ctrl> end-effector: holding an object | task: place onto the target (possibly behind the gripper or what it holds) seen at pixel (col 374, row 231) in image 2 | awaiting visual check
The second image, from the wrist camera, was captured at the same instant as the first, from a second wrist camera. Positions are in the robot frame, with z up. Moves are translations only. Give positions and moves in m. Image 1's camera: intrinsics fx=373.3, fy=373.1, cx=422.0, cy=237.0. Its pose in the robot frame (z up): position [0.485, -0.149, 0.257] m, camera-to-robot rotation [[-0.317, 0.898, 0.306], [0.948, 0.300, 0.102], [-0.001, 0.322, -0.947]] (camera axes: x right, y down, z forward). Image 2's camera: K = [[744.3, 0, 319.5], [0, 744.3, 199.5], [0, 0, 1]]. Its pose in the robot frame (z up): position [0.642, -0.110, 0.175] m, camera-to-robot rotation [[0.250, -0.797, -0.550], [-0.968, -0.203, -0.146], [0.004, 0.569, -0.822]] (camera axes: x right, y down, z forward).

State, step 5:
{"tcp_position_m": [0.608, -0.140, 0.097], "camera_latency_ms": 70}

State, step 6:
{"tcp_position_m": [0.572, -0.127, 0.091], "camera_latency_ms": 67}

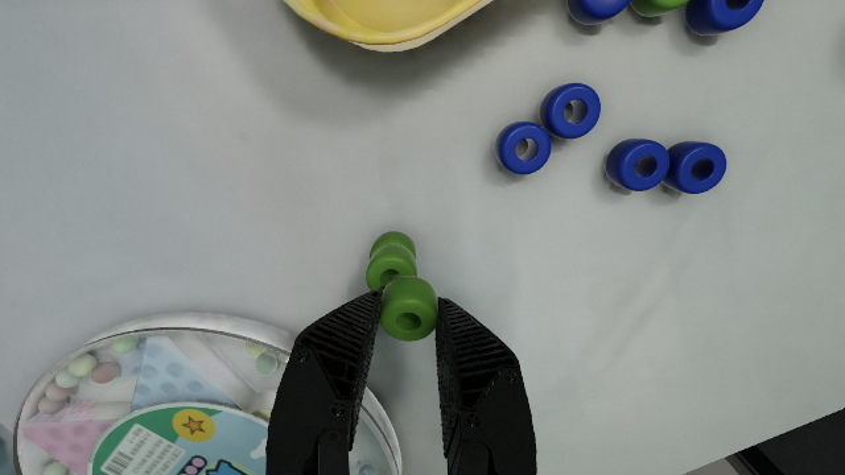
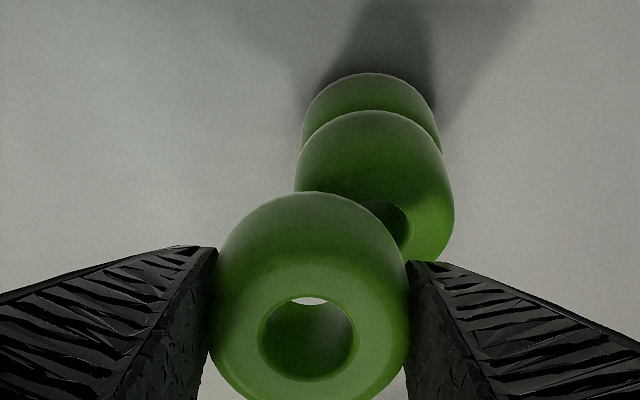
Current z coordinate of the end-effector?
0.091
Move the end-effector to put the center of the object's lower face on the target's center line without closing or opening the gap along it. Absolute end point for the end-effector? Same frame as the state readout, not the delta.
[0.573, -0.138, 0.091]
